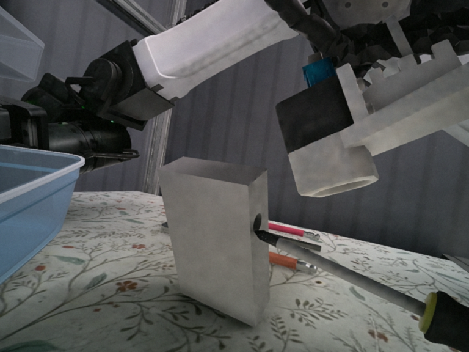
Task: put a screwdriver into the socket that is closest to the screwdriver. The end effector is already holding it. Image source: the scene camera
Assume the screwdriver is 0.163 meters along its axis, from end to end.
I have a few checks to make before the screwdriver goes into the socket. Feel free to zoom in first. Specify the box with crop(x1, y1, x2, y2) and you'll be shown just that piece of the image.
crop(210, 170, 310, 270)
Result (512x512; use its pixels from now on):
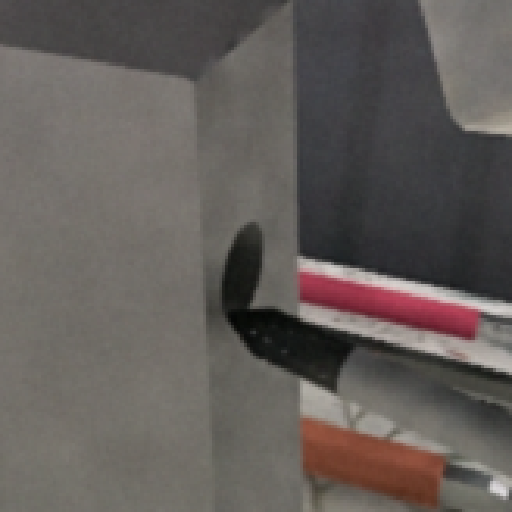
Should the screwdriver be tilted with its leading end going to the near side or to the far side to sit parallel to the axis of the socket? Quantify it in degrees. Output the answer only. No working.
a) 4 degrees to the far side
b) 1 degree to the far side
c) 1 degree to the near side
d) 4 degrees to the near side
d
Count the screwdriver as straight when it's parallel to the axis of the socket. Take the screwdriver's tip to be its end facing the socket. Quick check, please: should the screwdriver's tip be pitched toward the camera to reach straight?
Yes
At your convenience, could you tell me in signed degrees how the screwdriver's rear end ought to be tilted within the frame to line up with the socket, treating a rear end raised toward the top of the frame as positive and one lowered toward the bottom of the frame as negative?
+9°
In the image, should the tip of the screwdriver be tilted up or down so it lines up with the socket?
down
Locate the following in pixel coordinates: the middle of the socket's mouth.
[242, 271]
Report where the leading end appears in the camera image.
[229, 315]
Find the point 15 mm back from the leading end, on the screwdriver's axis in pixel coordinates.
[353, 373]
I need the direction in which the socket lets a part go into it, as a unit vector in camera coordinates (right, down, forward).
[-0.86, -0.14, 0.48]
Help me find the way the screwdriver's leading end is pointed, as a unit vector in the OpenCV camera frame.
[-0.78, -0.26, 0.57]
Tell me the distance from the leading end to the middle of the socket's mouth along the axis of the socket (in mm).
0.1
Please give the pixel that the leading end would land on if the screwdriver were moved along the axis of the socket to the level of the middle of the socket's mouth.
[228, 315]
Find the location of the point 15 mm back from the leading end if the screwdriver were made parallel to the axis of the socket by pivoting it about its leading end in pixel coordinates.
[363, 351]
